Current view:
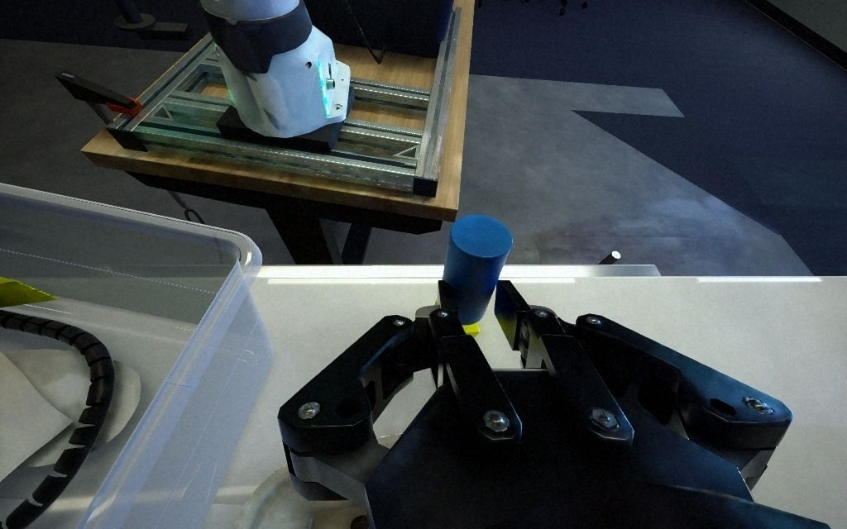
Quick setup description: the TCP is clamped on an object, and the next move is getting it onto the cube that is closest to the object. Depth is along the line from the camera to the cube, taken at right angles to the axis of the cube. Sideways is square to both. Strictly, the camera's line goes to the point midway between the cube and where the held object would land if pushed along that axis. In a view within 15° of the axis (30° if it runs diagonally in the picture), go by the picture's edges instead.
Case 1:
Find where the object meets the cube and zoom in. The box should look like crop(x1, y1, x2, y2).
crop(360, 200, 540, 380)
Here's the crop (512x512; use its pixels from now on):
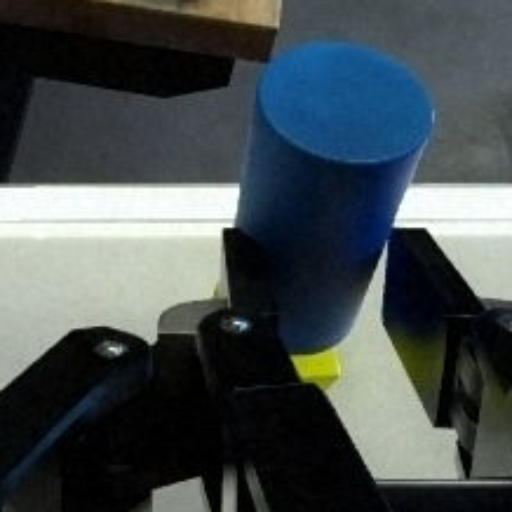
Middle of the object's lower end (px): (290, 297)
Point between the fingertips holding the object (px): (318, 271)
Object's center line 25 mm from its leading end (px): (310, 228)
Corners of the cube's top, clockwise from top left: (215, 279), (320, 272), (342, 376), (231, 385)
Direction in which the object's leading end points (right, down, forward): [-0.07, 0.65, 0.76]
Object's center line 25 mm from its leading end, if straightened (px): (316, 247)
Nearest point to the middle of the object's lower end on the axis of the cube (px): (302, 280)
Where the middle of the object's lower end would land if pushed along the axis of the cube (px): (266, 342)
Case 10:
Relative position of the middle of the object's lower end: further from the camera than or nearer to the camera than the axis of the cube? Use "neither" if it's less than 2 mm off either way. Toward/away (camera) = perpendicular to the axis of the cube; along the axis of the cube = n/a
Nearer
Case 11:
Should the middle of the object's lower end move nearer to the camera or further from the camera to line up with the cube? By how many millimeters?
5.2 mm further
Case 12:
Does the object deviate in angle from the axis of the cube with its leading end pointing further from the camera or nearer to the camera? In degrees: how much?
8 degrees nearer
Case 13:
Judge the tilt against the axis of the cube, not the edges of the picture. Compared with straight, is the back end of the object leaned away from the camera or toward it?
Away from the camera
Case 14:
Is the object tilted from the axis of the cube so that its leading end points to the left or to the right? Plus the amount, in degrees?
6 degrees right
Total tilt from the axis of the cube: 10 degrees
